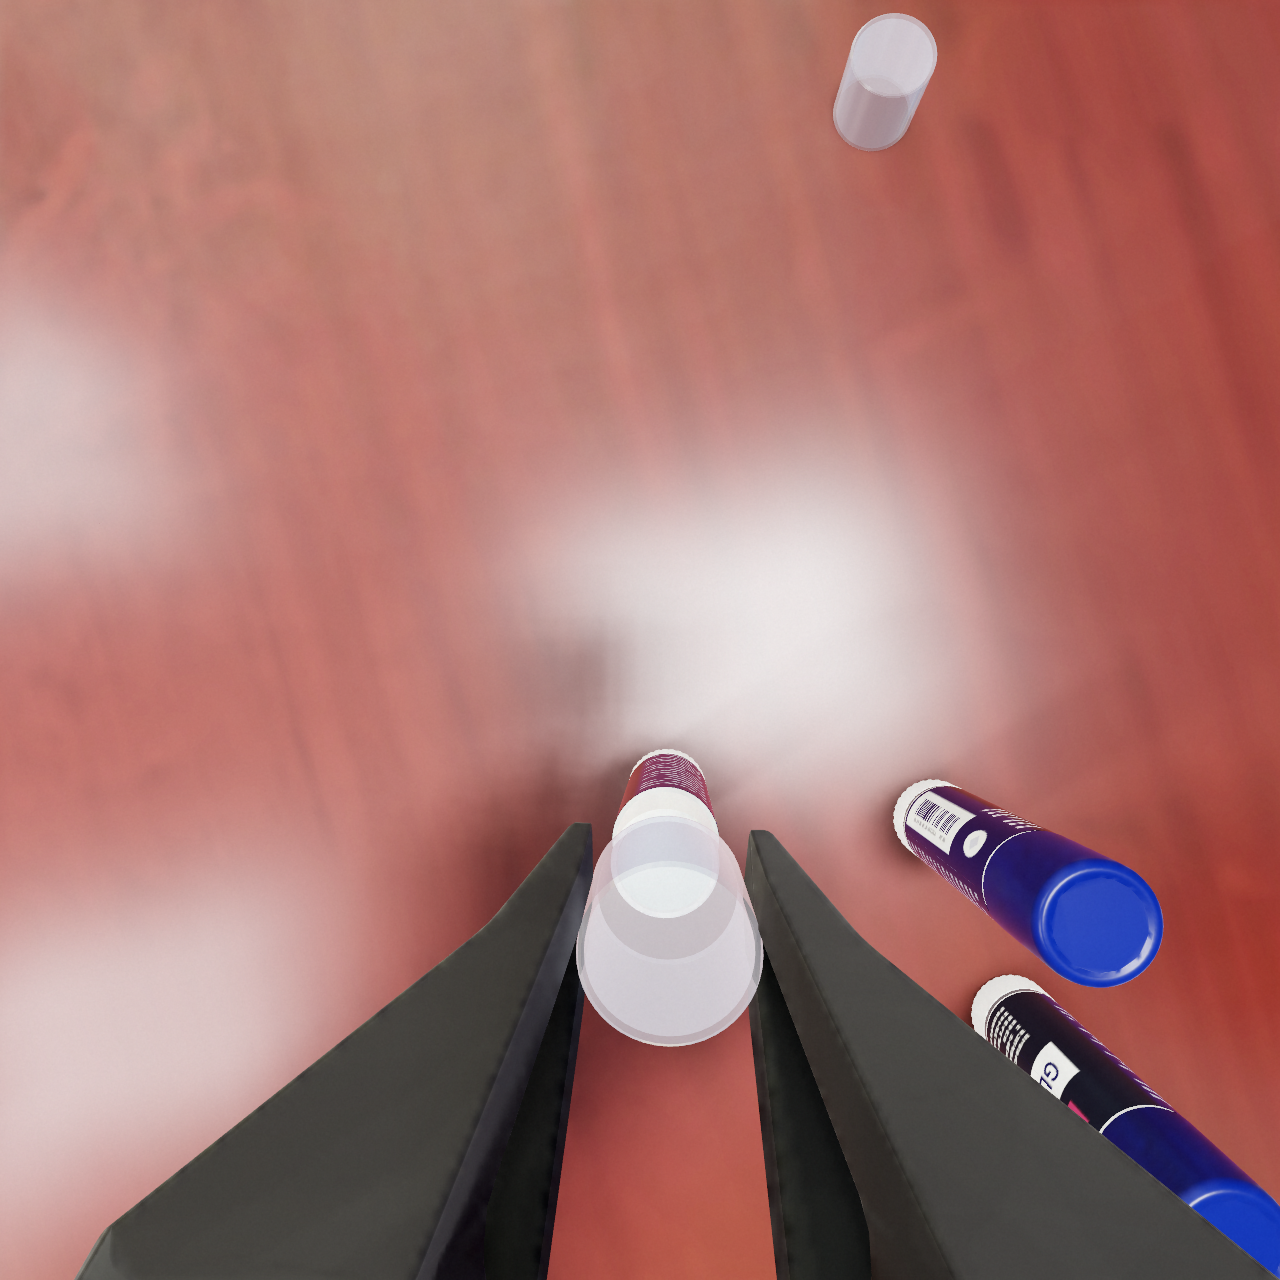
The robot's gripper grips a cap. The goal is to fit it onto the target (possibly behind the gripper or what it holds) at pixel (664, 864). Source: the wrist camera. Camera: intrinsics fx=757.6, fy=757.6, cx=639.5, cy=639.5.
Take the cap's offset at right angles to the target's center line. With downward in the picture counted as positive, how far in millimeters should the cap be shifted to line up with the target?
+4 mm
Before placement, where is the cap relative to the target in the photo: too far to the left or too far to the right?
It's too far to the right.
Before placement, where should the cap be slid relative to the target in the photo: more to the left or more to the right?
It should be slid more to the left.
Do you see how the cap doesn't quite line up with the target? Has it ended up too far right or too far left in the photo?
It's ended up too far right.
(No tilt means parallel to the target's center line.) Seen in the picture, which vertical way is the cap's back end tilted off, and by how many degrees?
Down, 2.1°
